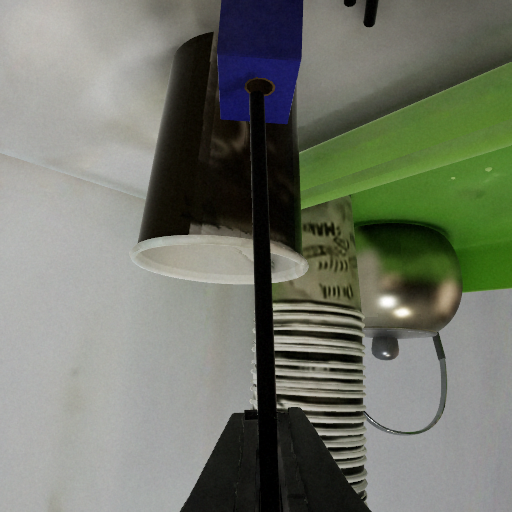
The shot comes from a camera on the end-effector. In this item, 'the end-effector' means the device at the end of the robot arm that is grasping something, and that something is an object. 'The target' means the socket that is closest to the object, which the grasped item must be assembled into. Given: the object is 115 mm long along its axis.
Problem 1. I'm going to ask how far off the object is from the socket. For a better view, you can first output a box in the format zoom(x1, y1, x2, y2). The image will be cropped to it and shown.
zoom(130, 0, 320, 190)
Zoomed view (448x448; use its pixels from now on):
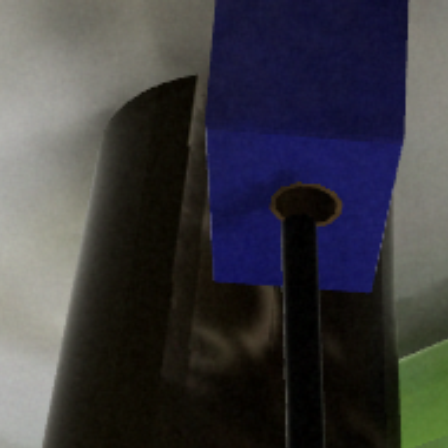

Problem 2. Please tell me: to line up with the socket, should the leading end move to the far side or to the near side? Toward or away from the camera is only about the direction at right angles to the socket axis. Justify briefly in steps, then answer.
Leading end at (298, 226), socket at (305, 206)
Gap along the axis ≈ 6.9 mm
Pushed straight in, it lands at (301, 175)
Its miss has a component of 30.4 px to the near side
Scale that way ≈ 5.14 px/mm
Offset = 30.4 / 5.14 = 5.9 mm
Answer: Far side

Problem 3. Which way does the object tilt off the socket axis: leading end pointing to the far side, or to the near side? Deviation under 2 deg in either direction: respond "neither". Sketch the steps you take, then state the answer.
If it were straight, the object would be seen about 56° from end-on
It's seen about 51° from end-on
Its tail end leans 56 - 51 = 5° to the near side, so its leading end points to the far side
Answer: Far side

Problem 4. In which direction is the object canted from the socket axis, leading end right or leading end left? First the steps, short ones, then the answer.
Leading end at (298, 226)
20 mm back along its center line: (303, 374)
If it were straight, that would be at (289, 381)
The difference has a component of 13.8 px right
At about 8.9 px/mm, that's 13.8 / 8.9 = 1.6 mm
Its tail end leans asin(1.6 / 20) = 5° that way, so its leading end points left
Answer: Left

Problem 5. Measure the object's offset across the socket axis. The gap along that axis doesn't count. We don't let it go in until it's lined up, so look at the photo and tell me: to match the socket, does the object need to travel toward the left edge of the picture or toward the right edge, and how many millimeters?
Toward the right edge, 0.7 mm

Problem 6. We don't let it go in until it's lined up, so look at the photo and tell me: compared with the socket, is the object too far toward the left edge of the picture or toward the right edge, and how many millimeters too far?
Toward the left edge, 0.7 mm

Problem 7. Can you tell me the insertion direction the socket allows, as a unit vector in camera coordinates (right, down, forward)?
[0.05, -0.97, 0.25]
